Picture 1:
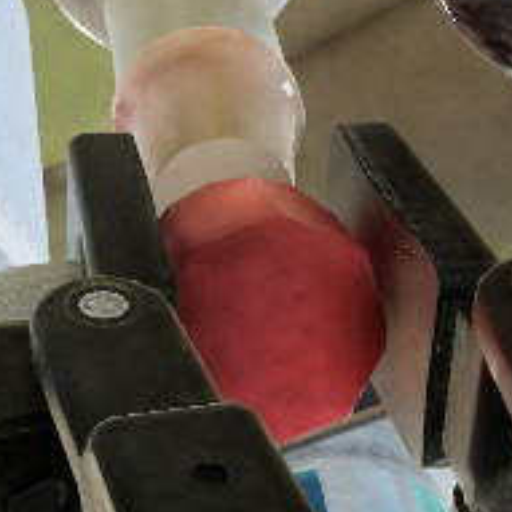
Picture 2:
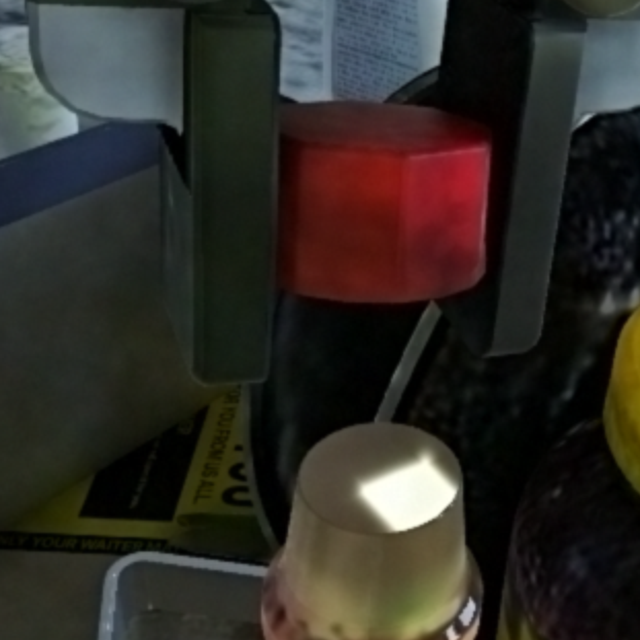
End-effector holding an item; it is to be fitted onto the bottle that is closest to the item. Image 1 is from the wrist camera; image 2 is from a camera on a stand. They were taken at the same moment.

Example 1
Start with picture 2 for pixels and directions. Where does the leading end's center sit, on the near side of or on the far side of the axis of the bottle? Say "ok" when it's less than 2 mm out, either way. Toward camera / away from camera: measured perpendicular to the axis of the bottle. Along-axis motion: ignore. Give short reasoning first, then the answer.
Picture 2: leading end at [367, 262], bottle at [381, 475]
Picture 1: leading end at [240, 283], bottle at [222, 198]
Let g be the gap along the axis, d the offset away from picture 2's camera, and s the offset to the right in picture 2
s ≈ -2.4 mm
In picture 2 it looks 21.5 mm out along the axis: 0.73 g + 0.69 d + 0.01 s = 21.5
In picture 1 it looks 9.4 mm out along the axis: 0.55 g - 0.72 d + 0.41 s = 9.4
Solving: g = 25.0 mm, d = 4.7 mm
Answer: far side
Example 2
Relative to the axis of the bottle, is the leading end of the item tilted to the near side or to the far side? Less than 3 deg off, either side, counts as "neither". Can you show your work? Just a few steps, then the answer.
Leading end at [367, 262]
10 mm back along its center line: [371, 168]
If it were straight, that would be at [370, 178]
The difference has a component of 13.0 px to the far side
At about 4.89 px/mm, that's 13.0 / 4.89 = 2.7 mm
Its tail end leans asin(2.7 / 10) = 16° that way, so its leading end points to the near side
Answer: near side
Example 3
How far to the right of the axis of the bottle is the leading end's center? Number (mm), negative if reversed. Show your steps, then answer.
Leading end at [367, 262], bottle at [381, 475]
Gap along the axis ≈ 25.2 mm
Pushed straight on, it lands at [360, 445]
Its miss has a component of 21.6 px left
Scale that way ≈ 8.99 px/mm
Offset = 21.6 / 8.99 = 2.4 mm
Answer: -2.4
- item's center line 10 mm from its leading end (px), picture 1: [260, 319]
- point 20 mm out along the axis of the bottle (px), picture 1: [240, 294]
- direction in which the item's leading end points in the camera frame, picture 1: [-0.07, -0.24, 0.97]
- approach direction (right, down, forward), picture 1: [0.01, -0.48, 0.88]
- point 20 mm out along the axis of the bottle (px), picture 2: [388, 330]
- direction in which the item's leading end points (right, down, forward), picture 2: [-0.09, 0.95, 0.29]
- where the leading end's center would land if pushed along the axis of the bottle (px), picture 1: [218, 163]
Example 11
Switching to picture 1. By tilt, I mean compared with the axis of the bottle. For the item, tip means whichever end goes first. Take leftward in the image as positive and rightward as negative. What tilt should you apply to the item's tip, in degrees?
-8°
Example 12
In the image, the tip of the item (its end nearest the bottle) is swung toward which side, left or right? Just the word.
left
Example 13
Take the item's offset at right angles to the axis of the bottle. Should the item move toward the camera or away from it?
away
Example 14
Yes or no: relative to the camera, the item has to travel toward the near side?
No
